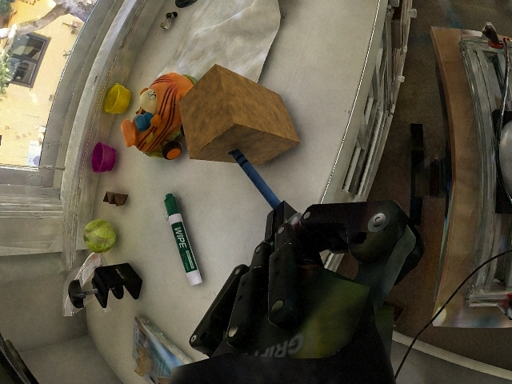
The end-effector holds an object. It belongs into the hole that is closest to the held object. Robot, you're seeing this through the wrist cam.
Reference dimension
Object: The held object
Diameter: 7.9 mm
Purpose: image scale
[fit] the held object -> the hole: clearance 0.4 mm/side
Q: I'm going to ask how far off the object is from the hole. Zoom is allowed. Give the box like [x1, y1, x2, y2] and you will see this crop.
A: [170, 110, 270, 210]
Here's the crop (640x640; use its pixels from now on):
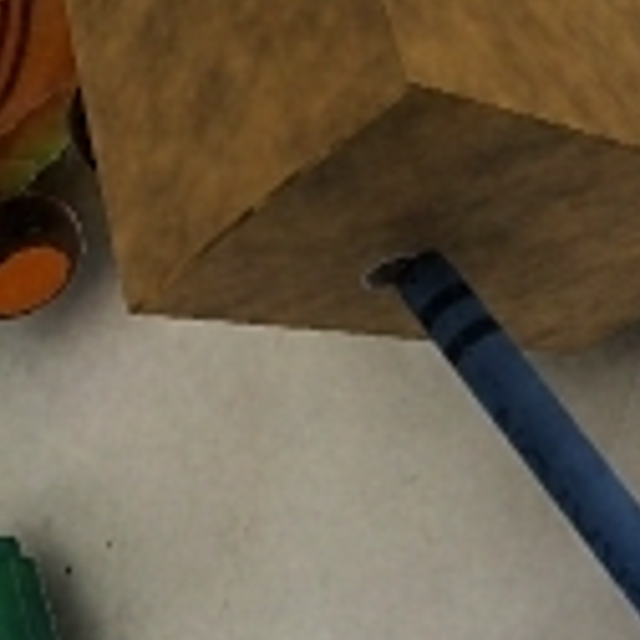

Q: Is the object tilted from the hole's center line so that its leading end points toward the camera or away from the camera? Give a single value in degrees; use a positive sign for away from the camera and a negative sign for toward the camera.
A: +4.3

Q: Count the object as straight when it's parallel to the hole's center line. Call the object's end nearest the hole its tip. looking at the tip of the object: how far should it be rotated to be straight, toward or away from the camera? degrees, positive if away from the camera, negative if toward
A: -4.3°

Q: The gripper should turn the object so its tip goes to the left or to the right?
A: So the tip goes to the right.

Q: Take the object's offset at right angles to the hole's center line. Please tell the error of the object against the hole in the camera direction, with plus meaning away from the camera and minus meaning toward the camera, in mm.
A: -4 mm

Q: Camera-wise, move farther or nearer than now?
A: Farther

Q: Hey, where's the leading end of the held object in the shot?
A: (416, 268)

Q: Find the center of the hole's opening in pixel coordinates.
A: (399, 271)

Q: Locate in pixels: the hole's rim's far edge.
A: (403, 284)

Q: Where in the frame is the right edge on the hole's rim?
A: (432, 261)

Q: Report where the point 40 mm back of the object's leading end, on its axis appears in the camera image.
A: (605, 514)

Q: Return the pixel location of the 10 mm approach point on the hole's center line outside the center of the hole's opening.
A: (419, 342)

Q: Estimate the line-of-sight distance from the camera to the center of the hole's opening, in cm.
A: 19.7 cm

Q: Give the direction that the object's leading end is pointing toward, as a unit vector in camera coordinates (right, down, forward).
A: [-0.59, -0.77, 0.25]

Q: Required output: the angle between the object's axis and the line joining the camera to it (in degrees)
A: 64.9°

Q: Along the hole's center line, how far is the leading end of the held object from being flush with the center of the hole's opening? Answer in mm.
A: 2 mm

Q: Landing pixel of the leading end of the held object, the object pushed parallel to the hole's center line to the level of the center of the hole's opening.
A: (412, 256)

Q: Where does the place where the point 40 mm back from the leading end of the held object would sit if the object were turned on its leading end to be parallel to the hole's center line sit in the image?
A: (506, 570)

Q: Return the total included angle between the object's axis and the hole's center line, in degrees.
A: 19.6°
